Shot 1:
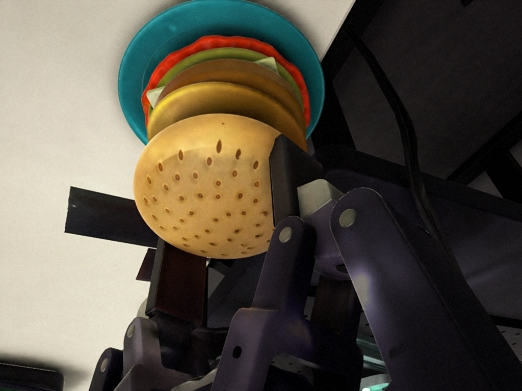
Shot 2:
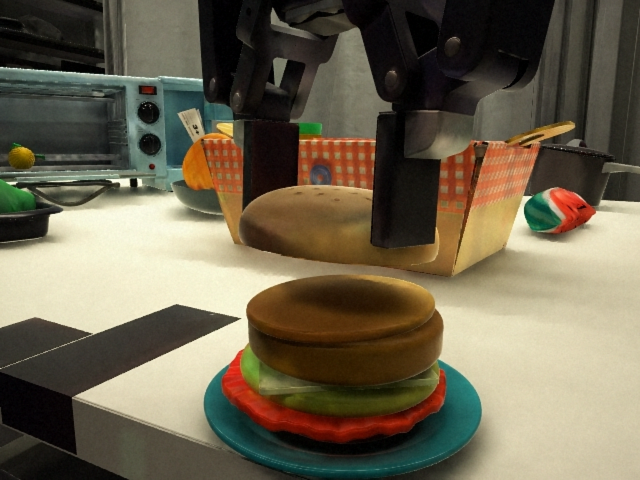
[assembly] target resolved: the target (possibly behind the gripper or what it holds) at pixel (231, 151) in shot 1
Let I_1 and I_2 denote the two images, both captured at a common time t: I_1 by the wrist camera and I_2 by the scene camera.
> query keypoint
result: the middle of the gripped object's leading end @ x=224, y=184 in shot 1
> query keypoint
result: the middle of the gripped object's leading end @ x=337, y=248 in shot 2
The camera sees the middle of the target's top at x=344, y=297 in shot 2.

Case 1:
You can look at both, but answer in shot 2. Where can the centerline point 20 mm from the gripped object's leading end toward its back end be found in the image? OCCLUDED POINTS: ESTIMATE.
x=342, y=191
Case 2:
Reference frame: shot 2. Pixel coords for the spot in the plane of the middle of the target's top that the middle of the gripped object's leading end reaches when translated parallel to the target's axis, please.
x=336, y=294
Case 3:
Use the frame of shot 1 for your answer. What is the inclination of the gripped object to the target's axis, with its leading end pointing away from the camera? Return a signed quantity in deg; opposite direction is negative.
4
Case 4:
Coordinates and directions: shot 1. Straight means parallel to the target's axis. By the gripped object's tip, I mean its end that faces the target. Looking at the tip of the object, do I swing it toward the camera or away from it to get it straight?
Toward
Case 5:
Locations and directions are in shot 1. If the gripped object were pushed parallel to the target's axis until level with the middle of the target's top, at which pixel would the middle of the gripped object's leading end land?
x=224, y=157
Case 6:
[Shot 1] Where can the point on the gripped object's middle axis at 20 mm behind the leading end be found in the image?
x=220, y=221
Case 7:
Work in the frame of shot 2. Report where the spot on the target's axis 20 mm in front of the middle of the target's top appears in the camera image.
x=345, y=241
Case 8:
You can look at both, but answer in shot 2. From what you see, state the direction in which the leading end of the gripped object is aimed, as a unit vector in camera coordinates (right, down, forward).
[-0.09, 0.99, 0.12]
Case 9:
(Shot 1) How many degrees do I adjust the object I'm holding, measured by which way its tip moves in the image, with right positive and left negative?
-5°
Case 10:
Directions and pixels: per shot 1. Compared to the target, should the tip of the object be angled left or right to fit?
Left.
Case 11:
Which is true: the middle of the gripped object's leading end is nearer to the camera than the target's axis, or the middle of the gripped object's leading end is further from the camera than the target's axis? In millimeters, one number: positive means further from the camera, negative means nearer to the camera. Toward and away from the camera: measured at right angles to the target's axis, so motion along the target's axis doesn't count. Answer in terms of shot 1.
3.3
